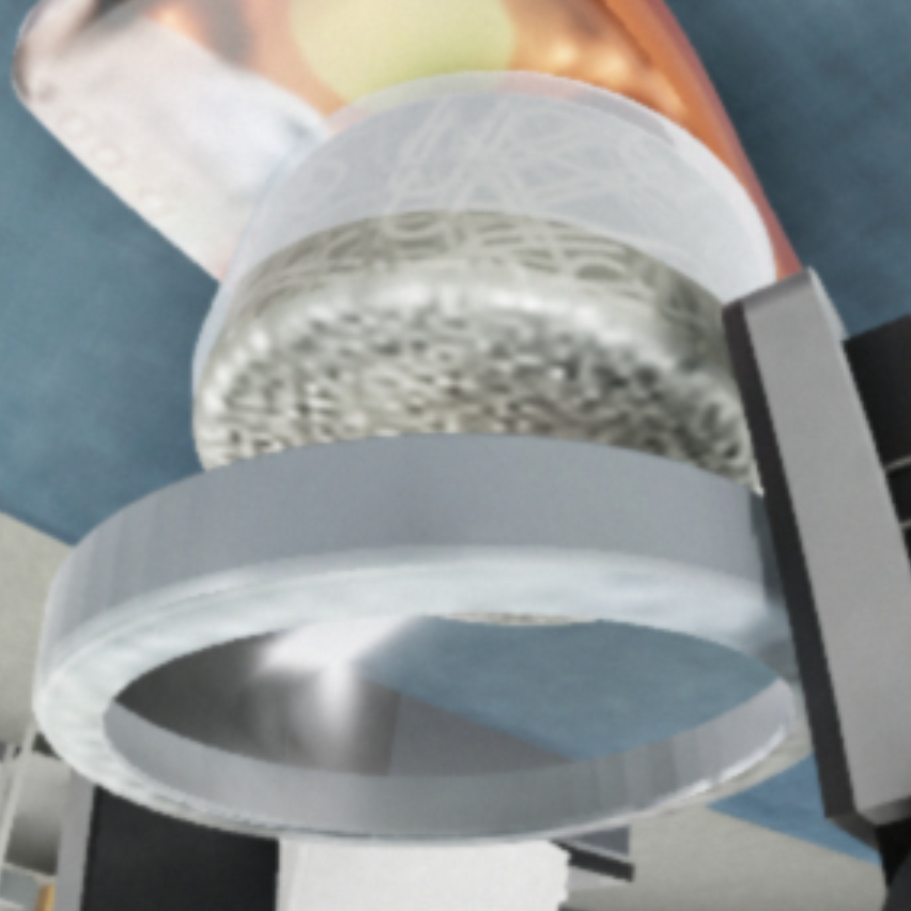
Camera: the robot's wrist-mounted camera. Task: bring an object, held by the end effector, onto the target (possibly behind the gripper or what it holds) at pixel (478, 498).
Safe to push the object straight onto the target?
No. Swing the object's tail end 9° left, pivoting on its leading end. Shift the object 4.8 mm farther from the camera. Then slide it straight on.
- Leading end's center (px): [445, 668]
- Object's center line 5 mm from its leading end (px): [447, 728]
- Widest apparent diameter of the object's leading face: 790 px
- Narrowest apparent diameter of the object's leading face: 348 px
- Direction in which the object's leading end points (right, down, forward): [-0.08, -0.85, 0.52]
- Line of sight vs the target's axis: 56°
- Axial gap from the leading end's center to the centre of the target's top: 19.7 mm
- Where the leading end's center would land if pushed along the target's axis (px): [473, 468]
